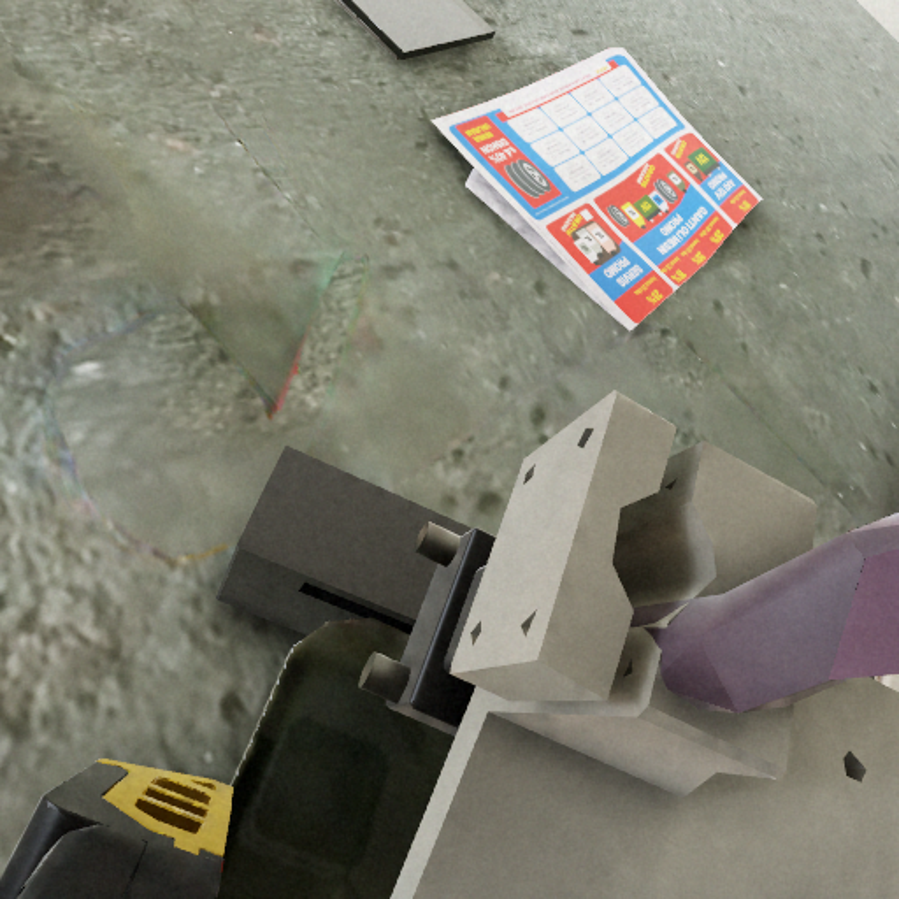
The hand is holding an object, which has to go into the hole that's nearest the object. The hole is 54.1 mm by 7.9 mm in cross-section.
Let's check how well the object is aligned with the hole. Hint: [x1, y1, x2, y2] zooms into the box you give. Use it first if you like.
[180, 439, 640, 899]
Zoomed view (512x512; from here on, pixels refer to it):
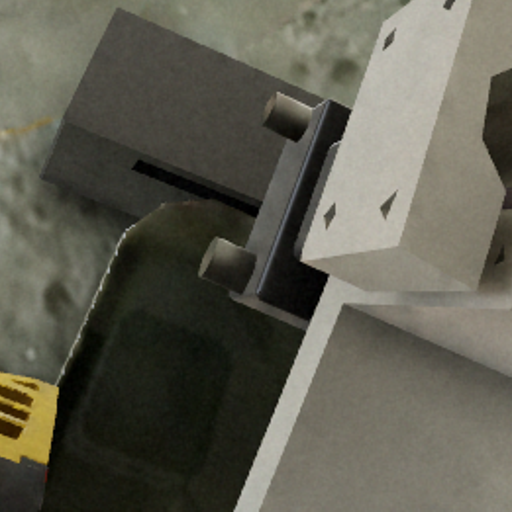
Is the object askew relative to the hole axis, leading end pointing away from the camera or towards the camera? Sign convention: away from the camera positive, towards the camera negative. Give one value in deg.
-1
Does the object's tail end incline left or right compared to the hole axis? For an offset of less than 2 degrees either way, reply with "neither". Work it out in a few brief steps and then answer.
Leading end at x=254, y=219
50 mm back along its center line: x=183, y=443
If it were straight, that would be at x=189, y=444
The difference has a component of 5.8 px left
At about 4.81 px/mm, that's 5.8 / 4.81 = 1.2 mm
Its tail end leans asin(1.2 / 50) = 1° that way, so its leading end points right
=> neither
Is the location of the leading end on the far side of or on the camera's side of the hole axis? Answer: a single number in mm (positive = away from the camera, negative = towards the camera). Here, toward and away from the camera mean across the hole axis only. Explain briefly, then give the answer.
Leading end at x=254, y=219, hole at x=236, y=205
Gap along the axis ≈ 2.0 mm
Pushed straight in, it lands at x=256, y=211
Its miss has a component of 0.3 px away from the camera
Scale that way ≈ 1.46 px/mm
Offset = 0.3 / 1.46 = 0.2 mm
=> +0.2
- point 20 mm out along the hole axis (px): x=211, y=284
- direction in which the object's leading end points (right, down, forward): [0.26, -0.78, 0.57]
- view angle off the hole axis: 70 degrees
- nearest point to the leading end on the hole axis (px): x=233, y=212
